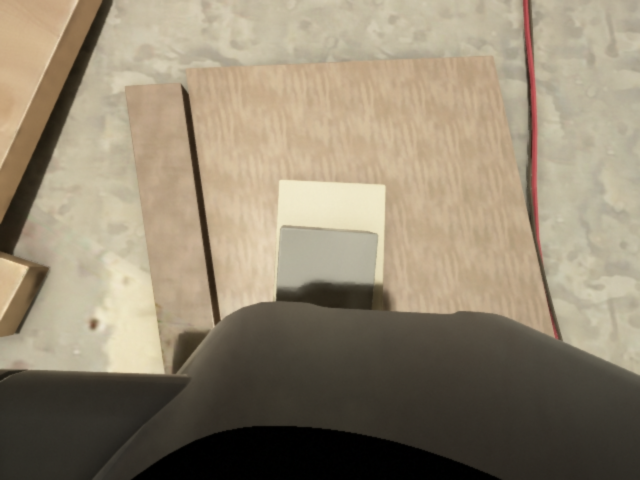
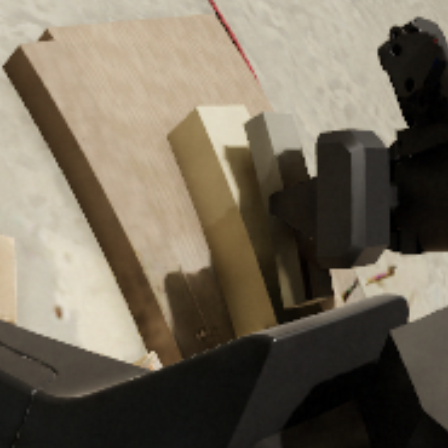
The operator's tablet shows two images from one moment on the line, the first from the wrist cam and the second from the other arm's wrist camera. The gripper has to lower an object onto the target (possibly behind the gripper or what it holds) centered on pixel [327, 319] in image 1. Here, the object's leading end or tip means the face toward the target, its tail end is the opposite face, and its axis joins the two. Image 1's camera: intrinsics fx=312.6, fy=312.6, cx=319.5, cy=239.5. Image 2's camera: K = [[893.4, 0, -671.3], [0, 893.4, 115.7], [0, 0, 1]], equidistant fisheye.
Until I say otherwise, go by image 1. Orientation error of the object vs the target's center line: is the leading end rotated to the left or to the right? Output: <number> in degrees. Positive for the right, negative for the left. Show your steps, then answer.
Leading end at [317, 339]
10 mm back along its center line: [319, 348]
If it were straight, that would be at [317, 344]
The difference has a component of 1.5 px to the right
At about 2.18 px/mm, that's 1.5 / 2.18 = 0.7 mm
Its tail end leans asin(0.7 / 10) = 4° that way, so its leading end points to the left
Final answer: -4
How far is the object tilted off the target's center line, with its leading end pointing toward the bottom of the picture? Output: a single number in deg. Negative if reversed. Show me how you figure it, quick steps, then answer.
Leading end at [317, 339]
10 mm back along its center line: [319, 348]
If it were straight, that would be at [317, 344]
The difference has a component of 3.7 px toward the bottom of the picture
At about 2.23 px/mm, that's 3.7 / 2.23 = 1.7 mm
Its tail end leans asin(1.7 / 10) = 10° that way, so its leading end points toward the top of the picture
Final answer: -10
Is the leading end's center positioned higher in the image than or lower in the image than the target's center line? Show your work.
Leading end at [317, 339], target at [327, 319]
Gap along the axis ≈ 13.6 mm
Pushed straight on, it lands at [316, 333]
Its miss has a component of 14.0 px toward the bottom of the picture
Scale that way ≈ 1.9 px/mm
Offset = 14.0 / 1.9 = 7.4 mm
Final answer: Lower
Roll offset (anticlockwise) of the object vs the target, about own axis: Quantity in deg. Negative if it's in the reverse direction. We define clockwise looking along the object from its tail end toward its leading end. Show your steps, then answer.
Across its leading end, its midline runs from [274, 337] to [359, 340]
Matched to the target, that would run from [274, 338] to [359, 339]
So it's rolled about 1° clockwise
Final answer: -1
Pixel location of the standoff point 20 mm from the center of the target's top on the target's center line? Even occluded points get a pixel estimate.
[329, 326]
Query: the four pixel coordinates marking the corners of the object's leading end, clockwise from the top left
[281, 224], [369, 230], [350, 444], [267, 444]
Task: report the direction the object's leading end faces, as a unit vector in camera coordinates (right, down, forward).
[-0.09, -0.10, 0.99]
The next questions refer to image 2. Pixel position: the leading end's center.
[280, 213]
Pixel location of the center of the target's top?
[266, 212]
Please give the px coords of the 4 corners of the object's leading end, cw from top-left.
[242, 123], [272, 125], [312, 304], [283, 310]
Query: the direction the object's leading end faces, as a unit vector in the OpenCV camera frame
[-0.01, 0.40, 0.92]
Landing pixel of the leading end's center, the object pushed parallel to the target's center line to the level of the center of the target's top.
[266, 224]
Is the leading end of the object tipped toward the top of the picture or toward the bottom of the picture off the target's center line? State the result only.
Up
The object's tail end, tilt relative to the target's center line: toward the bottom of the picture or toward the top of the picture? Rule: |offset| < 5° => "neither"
Down
